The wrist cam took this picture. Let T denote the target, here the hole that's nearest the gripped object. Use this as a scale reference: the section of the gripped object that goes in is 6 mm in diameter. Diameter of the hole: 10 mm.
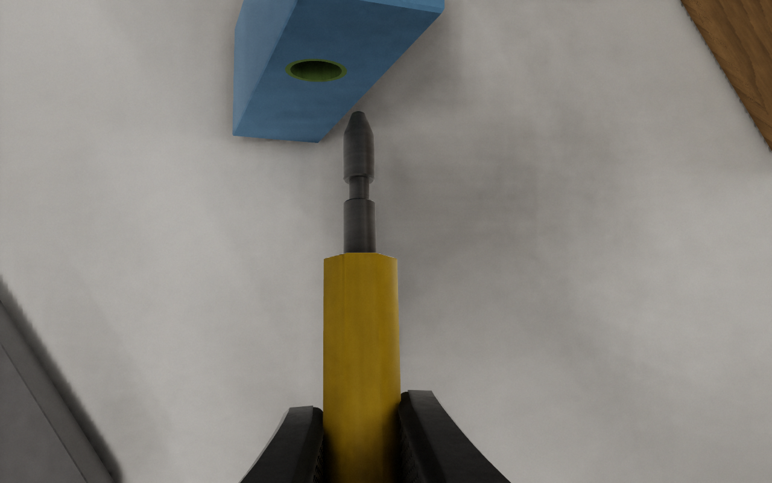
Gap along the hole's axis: 8.7 mm
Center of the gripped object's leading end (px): (358, 113)
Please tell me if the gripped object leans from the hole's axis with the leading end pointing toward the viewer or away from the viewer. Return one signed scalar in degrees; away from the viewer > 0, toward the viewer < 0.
+8.8
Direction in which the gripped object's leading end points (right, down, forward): [-0.02, -0.96, 0.27]
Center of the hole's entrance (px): (316, 70)
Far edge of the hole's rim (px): (316, 80)
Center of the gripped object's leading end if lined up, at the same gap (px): (315, 114)
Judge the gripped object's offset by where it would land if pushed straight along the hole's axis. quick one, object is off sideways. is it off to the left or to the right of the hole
to the right
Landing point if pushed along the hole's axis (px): (358, 69)
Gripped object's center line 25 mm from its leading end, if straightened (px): (358, 242)
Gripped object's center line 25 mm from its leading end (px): (359, 238)
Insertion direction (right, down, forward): [-0.01, -0.99, 0.12]
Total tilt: 8.8°
